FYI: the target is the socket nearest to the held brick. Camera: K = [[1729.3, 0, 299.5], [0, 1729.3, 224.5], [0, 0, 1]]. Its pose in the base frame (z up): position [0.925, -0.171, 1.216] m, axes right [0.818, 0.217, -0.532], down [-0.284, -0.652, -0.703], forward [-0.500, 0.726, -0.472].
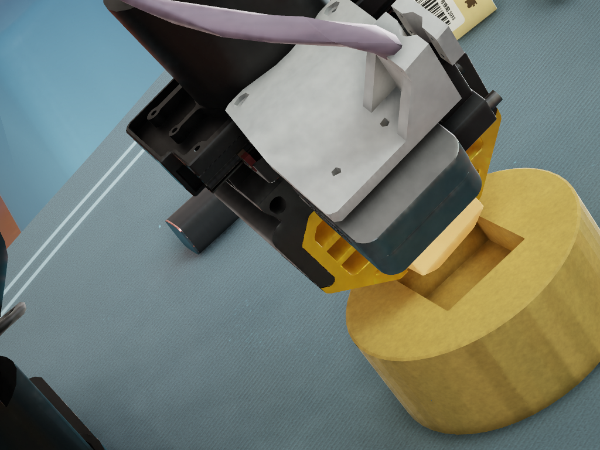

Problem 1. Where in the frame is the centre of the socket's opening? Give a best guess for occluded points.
(459, 259)

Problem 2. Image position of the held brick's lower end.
(439, 238)

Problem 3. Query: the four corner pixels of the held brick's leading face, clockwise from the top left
(445, 201), (484, 218), (433, 277), (396, 258)

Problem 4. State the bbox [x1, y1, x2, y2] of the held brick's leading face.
[396, 201, 484, 277]

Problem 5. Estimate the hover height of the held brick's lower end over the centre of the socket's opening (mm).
5.5

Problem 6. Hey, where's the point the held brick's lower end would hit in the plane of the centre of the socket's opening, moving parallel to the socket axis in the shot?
(447, 249)

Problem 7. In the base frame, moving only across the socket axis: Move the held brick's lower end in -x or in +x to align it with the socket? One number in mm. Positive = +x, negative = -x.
+6.2

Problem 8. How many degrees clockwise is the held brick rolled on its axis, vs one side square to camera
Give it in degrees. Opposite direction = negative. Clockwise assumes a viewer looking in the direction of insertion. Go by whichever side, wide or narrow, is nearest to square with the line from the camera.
-11.0

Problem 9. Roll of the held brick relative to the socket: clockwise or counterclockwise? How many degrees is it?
0.5° counterclockwise

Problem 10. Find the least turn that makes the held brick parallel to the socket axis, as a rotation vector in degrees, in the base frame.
[-3, 6, 0]

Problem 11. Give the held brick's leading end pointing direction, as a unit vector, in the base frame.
[0.11, 0.05, -0.99]

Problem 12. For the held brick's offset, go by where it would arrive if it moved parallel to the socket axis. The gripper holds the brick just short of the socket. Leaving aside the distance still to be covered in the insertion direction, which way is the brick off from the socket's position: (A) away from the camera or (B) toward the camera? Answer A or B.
A

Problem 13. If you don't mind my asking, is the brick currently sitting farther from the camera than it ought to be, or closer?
farther

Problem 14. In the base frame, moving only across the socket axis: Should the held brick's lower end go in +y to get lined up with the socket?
no

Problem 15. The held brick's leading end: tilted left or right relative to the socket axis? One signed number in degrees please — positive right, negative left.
+7.1

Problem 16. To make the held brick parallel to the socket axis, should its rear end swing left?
no

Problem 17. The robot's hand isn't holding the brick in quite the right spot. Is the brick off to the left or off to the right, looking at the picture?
It's off to the left.

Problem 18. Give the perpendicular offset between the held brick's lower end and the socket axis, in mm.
10.1
